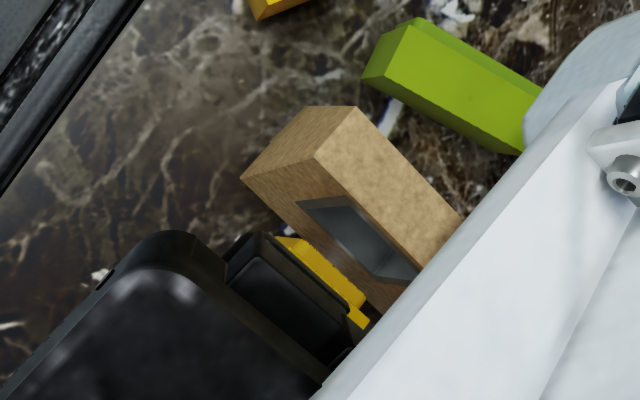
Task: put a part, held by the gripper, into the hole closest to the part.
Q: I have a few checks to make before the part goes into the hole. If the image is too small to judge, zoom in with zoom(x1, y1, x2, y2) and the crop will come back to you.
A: zoom(260, 130, 520, 390)
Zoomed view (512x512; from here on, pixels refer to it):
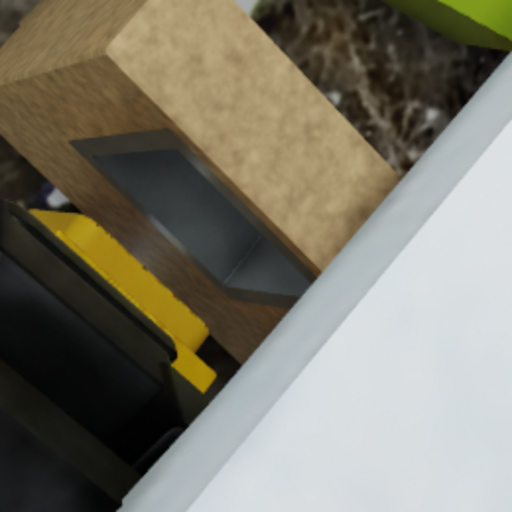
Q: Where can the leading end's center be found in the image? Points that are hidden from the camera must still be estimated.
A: (117, 268)
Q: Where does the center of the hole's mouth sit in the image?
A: (203, 224)
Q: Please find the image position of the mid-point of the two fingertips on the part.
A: (33, 372)
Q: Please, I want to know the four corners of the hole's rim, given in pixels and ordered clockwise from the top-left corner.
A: (91, 156), (176, 148), (328, 301), (224, 286)
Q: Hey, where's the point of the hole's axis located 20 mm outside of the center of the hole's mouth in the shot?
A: (122, 325)
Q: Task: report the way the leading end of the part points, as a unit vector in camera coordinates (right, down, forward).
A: [0.61, -0.74, 0.28]
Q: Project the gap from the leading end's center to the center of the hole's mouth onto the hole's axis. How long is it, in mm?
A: 14 mm
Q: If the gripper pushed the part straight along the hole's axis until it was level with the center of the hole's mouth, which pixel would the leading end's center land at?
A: (175, 196)
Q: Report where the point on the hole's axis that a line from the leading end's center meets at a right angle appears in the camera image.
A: (145, 296)
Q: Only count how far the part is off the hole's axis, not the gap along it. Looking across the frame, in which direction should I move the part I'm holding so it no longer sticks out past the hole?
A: To the right.
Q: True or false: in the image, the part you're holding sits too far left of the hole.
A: True
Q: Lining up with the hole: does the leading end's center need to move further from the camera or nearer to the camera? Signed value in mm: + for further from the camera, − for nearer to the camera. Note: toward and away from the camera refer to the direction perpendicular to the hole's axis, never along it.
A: 3
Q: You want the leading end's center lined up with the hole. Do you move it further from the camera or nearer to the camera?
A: Further
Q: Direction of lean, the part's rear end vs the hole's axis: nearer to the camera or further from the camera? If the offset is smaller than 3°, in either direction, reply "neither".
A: neither
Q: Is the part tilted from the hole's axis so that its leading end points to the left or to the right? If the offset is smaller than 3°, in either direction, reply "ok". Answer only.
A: ok
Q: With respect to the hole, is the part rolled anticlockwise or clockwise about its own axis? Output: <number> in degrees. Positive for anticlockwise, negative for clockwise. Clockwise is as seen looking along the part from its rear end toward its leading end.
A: -1
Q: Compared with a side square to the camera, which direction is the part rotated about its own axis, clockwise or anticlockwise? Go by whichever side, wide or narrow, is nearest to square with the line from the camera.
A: Clockwise
